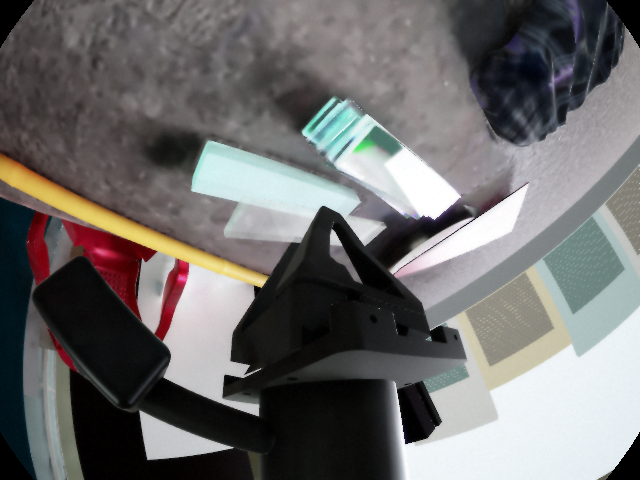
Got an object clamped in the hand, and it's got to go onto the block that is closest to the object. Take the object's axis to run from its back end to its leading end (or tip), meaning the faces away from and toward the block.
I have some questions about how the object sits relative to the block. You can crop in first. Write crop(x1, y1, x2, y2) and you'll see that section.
crop(80, 20, 440, 380)
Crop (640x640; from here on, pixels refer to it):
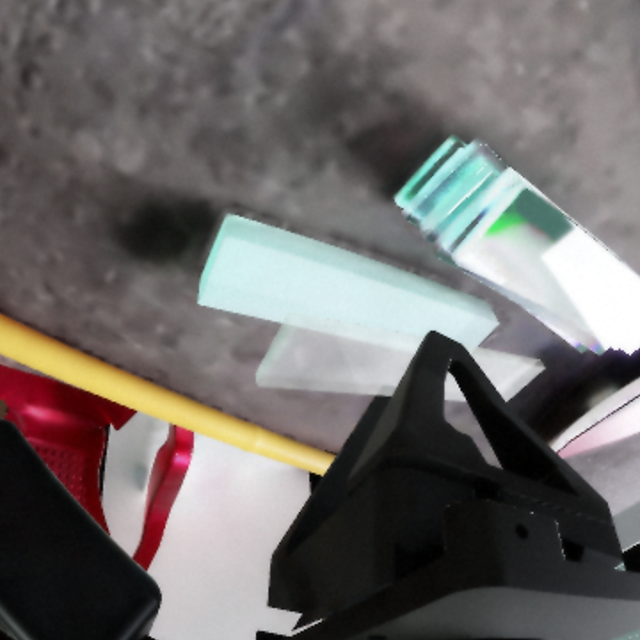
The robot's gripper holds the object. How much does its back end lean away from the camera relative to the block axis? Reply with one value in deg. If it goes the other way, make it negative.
5
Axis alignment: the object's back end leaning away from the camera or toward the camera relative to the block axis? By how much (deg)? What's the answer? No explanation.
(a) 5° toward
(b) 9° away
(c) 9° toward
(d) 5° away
d
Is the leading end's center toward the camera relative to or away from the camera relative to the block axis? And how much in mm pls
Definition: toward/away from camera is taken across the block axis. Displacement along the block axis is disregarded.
away, 10.4 mm
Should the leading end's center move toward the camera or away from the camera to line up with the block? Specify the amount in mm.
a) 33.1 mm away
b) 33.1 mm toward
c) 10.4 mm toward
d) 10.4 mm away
c
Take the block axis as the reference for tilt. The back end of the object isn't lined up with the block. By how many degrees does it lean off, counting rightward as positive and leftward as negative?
+4°
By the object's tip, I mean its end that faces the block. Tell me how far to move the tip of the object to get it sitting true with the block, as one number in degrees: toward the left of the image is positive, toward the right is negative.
-4°
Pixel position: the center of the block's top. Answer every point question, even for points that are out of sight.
x=365, y=312
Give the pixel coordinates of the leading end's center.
x=422, y=364
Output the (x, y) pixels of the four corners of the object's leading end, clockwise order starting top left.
x=288, y=311, x=540, y=359, x=499, y=396, x=254, y=374
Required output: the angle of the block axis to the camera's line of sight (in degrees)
45°
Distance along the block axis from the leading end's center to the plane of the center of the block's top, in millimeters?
24.2 mm
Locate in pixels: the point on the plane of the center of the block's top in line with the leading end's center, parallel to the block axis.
x=405, y=318
